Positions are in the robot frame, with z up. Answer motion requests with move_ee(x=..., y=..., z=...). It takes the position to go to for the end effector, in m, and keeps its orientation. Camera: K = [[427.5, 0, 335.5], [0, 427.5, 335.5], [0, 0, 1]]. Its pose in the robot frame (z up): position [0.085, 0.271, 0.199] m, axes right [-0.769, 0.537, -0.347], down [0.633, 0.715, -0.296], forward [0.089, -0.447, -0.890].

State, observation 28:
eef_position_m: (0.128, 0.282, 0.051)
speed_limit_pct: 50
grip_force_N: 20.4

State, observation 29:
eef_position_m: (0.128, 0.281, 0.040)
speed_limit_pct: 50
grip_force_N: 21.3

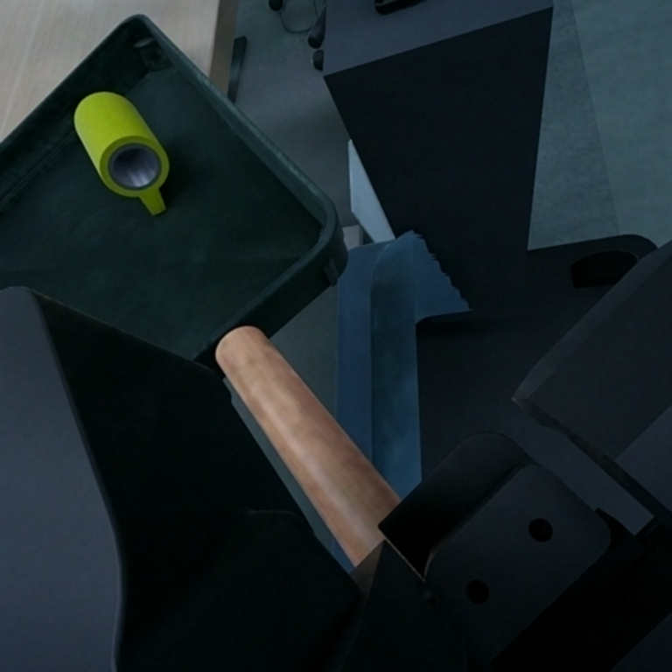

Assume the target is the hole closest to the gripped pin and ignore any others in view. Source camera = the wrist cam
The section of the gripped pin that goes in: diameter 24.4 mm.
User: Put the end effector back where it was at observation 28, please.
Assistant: move_ee(x=0.128, y=0.282, z=0.051)
